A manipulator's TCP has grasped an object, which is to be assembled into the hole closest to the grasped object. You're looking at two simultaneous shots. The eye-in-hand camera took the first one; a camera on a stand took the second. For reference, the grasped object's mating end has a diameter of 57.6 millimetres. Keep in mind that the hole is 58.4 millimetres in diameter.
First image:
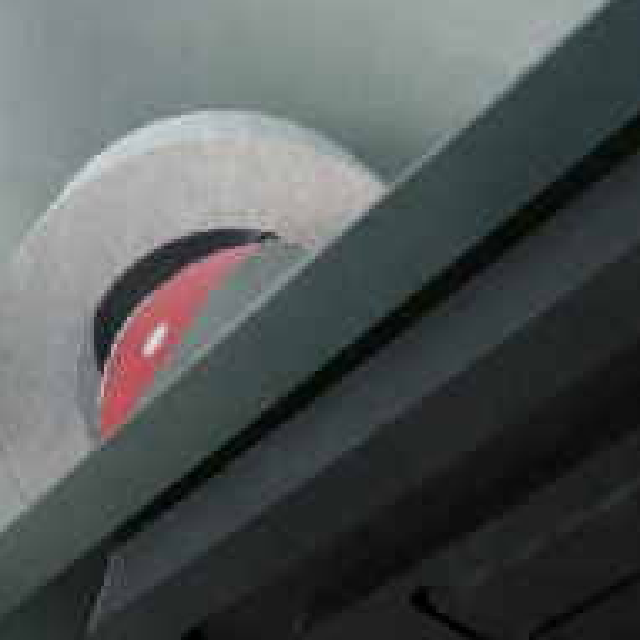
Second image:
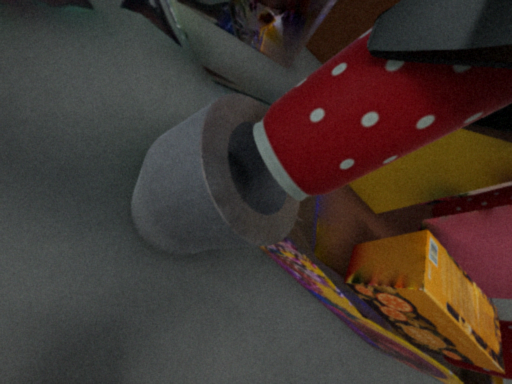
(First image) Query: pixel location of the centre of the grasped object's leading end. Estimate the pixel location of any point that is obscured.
(242, 406)

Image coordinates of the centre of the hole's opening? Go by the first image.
(234, 385)

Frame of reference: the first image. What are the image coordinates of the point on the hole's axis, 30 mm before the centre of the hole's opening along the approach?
(240, 435)

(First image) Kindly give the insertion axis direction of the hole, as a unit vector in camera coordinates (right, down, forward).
[-0.22, -0.10, 0.97]

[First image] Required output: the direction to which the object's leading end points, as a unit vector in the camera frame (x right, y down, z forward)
[-0.49, 0.04, 0.87]

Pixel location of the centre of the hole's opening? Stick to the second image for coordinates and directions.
(262, 167)

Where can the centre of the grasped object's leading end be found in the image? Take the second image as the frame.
(281, 161)

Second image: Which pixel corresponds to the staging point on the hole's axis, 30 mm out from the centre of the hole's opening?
(306, 153)

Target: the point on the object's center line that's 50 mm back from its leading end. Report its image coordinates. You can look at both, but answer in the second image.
(365, 108)

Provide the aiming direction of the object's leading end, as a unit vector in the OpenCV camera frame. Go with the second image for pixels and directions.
[-0.78, 0.45, 0.44]

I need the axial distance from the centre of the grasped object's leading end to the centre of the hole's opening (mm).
13.6 mm

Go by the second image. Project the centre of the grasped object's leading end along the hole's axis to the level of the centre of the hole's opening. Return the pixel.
(263, 167)

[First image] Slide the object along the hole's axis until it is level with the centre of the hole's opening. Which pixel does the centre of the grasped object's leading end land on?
(239, 385)

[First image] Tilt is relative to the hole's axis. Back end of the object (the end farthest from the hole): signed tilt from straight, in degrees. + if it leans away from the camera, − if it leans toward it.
-6°

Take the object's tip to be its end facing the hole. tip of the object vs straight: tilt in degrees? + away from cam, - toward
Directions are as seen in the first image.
+6°

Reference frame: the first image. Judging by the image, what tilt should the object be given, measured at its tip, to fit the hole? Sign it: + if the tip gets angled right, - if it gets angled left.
17°
